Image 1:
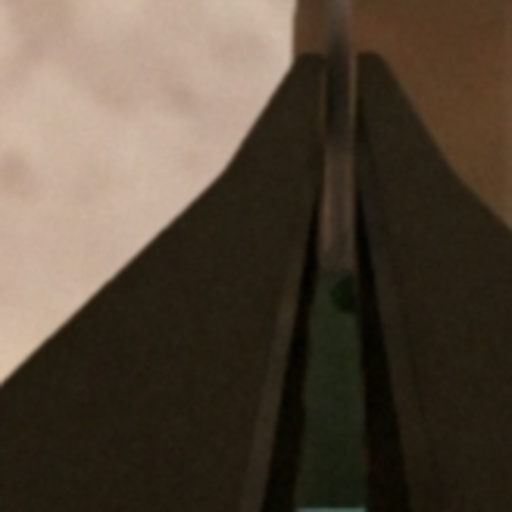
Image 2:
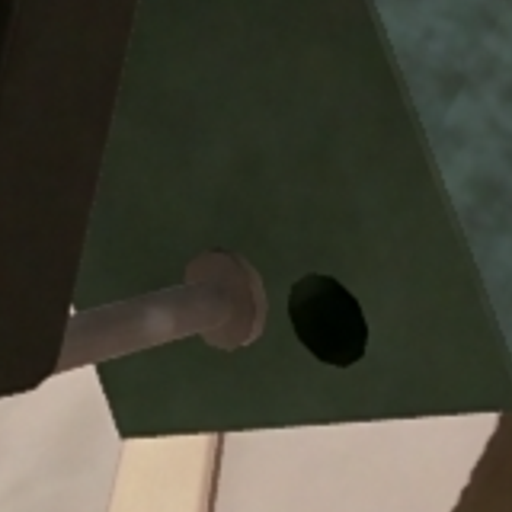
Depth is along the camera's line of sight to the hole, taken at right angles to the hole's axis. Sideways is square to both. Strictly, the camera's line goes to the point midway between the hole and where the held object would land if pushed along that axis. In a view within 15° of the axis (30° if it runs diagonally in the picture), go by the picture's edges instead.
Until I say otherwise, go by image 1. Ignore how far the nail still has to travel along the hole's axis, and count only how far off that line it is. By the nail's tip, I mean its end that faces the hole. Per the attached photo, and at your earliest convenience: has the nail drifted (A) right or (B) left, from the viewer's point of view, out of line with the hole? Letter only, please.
B
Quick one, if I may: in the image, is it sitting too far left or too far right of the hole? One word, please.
left
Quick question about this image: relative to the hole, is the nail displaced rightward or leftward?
It's displaced leftward.
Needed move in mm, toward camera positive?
-5.7 mm
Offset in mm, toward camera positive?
5.7 mm
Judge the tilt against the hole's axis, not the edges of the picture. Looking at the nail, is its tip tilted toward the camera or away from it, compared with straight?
away
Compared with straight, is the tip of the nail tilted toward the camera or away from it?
The tip is tilted 8° away from the camera.
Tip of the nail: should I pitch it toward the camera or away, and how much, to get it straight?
Toward, 8°
